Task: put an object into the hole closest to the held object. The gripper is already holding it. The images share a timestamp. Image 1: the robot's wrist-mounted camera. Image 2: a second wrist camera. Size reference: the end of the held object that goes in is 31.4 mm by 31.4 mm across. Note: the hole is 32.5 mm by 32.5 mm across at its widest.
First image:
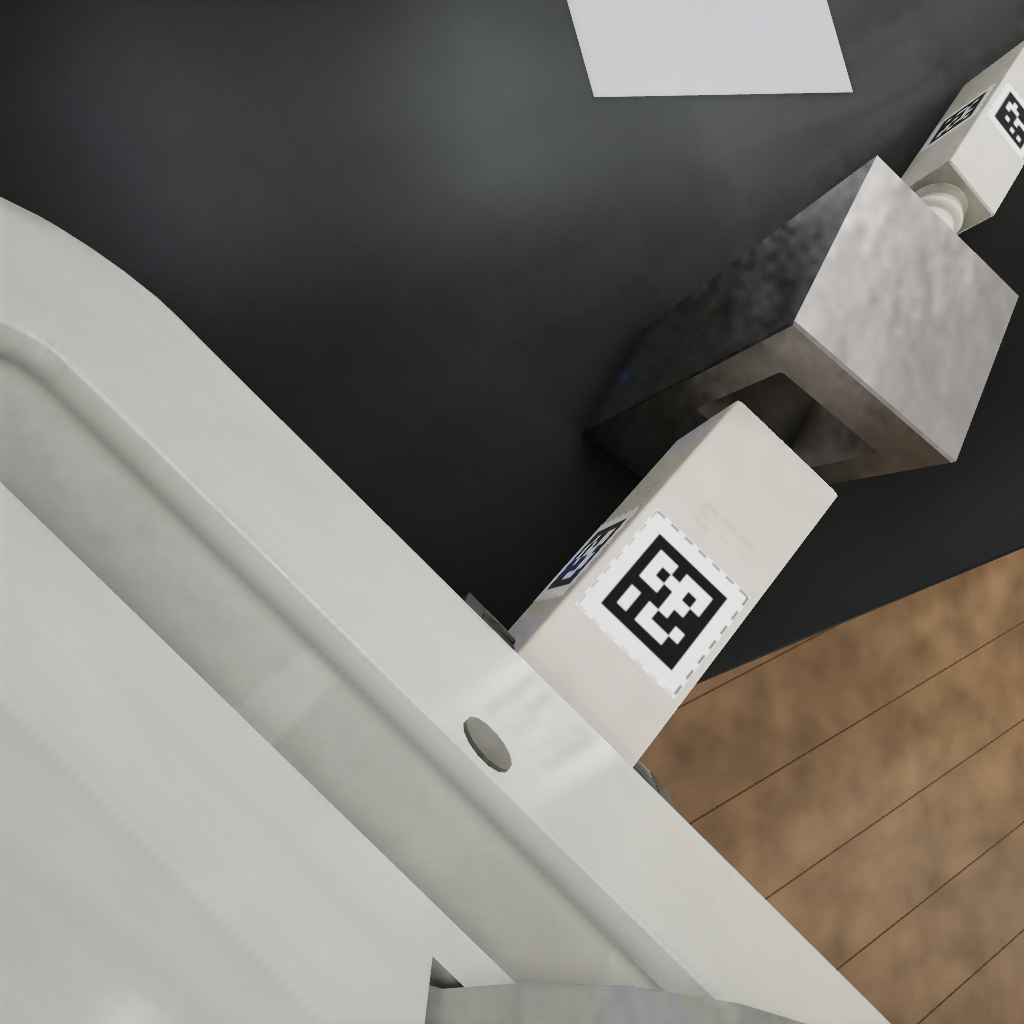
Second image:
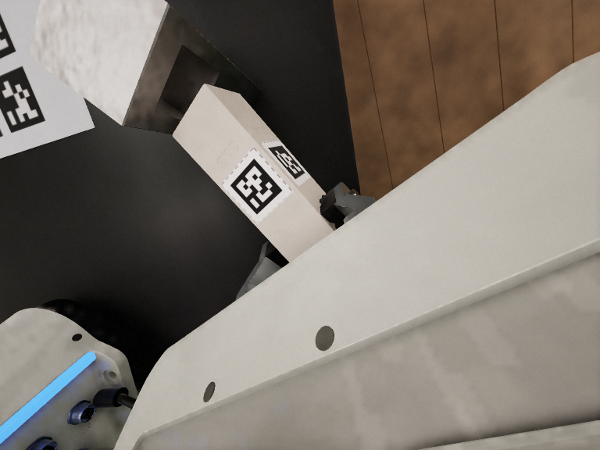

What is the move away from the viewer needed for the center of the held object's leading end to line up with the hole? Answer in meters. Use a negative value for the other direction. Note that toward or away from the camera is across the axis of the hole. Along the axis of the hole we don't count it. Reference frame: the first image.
0.0027

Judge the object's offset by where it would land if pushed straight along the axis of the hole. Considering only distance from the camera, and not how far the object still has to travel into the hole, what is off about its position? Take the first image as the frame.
It is too close to the camera

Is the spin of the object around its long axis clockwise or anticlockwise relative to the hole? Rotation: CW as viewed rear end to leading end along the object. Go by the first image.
anticlockwise

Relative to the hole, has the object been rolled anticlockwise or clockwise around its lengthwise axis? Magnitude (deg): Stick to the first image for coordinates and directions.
9° anticlockwise

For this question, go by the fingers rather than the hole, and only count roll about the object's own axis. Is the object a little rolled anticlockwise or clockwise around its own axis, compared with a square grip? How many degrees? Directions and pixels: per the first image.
1° anticlockwise

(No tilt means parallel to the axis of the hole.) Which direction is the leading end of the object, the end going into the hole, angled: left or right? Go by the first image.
right

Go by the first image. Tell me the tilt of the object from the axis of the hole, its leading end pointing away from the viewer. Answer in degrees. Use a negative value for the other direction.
5

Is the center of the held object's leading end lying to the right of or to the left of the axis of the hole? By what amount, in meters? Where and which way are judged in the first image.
0.0026 m left

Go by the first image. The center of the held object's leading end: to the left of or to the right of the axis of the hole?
left
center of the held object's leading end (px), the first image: (750, 464)
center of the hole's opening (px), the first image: (779, 429)
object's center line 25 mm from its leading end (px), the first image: (692, 535)
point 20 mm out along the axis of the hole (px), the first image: (749, 492)
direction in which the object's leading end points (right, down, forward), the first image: [0.67, -0.70, 0.27]
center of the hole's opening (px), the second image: (189, 90)
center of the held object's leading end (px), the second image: (207, 112)
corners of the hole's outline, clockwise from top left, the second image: (182, 43), (220, 72), (195, 123), (153, 112)
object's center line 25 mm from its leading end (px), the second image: (240, 149)
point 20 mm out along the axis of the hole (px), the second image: (220, 113)
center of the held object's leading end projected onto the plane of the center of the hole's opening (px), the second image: (185, 96)
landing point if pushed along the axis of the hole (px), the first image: (772, 420)
